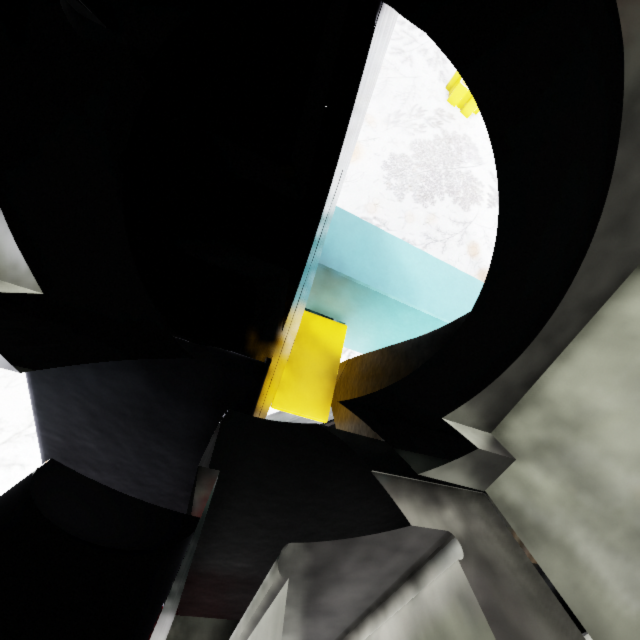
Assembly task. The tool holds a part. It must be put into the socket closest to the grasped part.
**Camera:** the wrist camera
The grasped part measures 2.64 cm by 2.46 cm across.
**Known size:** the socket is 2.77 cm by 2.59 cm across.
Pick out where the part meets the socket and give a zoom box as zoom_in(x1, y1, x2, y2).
zoom_in(240, 280, 420, 460)
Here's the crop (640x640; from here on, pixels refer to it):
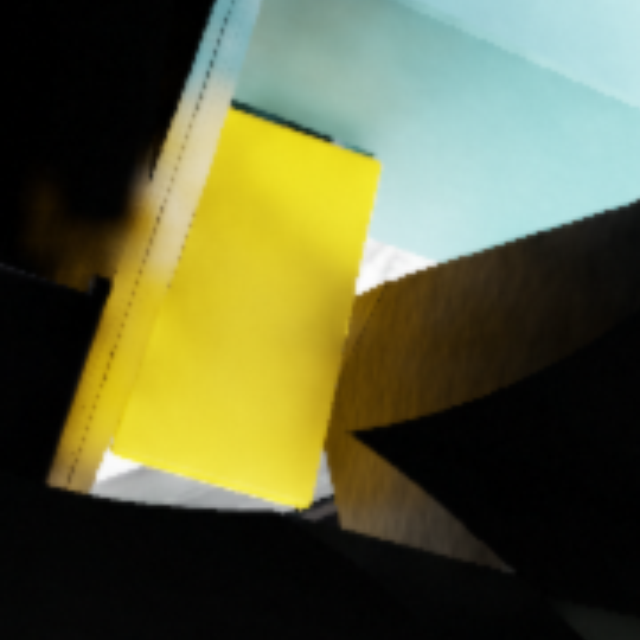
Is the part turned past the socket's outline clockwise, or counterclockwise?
counterclockwise
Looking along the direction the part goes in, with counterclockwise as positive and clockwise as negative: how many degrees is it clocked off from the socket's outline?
4°
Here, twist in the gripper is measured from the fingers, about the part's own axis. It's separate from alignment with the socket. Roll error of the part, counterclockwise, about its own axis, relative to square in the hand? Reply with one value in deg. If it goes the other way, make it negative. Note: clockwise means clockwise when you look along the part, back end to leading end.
1
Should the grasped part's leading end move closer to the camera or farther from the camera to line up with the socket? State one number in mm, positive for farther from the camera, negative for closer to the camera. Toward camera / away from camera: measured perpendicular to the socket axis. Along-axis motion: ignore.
4.1
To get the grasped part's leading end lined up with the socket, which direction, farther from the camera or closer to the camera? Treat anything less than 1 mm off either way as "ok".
Farther
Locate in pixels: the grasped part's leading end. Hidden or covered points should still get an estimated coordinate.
(286, 160)
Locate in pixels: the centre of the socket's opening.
(275, 153)
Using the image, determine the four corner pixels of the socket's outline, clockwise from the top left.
(220, 94), (376, 154), (318, 201), (187, 153)
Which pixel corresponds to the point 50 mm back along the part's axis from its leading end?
(197, 475)
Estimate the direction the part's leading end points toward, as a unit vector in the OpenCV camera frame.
[0.25, -0.87, 0.43]
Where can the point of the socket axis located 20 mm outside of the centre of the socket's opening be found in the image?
(246, 258)
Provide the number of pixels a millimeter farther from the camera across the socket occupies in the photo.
2.5
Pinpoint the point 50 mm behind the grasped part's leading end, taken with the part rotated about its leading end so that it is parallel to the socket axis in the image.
(203, 476)
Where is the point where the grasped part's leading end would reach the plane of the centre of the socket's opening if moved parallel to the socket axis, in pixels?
(289, 146)
